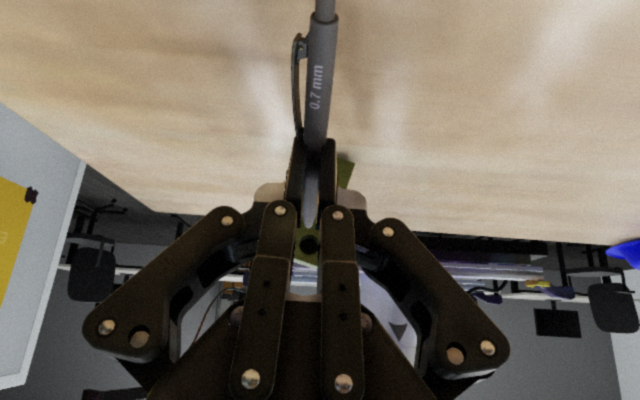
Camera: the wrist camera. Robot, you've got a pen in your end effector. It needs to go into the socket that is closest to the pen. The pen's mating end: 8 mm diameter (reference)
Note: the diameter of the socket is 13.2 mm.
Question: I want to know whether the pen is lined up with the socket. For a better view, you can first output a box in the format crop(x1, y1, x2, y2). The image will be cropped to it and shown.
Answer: crop(260, 180, 360, 280)
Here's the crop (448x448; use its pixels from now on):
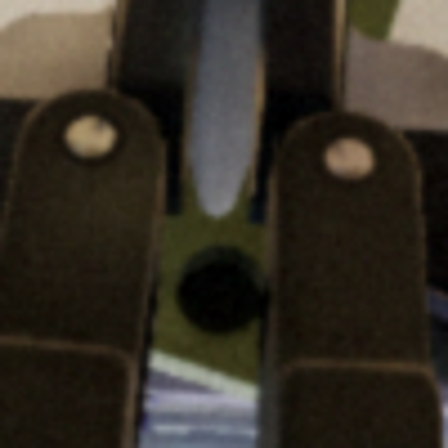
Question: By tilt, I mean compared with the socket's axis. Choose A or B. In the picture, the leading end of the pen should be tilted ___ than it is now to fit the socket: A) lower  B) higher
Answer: B
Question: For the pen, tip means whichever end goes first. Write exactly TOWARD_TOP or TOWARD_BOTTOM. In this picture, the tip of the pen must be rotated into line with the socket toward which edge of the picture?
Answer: TOWARD_TOP
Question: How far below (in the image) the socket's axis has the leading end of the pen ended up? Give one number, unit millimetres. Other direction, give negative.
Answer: -7.6
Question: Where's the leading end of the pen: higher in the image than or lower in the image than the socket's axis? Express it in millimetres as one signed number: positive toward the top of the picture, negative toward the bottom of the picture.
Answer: 7.6
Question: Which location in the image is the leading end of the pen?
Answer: [216, 204]
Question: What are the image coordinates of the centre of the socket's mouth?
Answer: [221, 289]
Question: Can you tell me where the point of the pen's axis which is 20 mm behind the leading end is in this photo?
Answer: [221, 121]
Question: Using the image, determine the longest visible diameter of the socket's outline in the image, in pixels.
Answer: 91 px
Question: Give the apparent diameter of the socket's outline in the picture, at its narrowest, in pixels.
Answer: 89 px
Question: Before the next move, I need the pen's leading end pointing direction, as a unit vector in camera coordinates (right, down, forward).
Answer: [-0.05, 0.57, 0.82]
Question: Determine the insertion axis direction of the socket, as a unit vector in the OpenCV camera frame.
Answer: [-0.06, 0.29, 0.95]
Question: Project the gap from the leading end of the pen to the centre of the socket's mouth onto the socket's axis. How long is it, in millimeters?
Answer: Hard to tell from nearly end-on: roughly 17 to 42 mm. A look from the side would help.
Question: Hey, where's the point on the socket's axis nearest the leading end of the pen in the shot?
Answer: [226, 260]
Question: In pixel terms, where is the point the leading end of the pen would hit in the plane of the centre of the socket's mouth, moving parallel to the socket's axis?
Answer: [212, 238]
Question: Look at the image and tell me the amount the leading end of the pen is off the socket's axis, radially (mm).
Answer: 7.7 mm
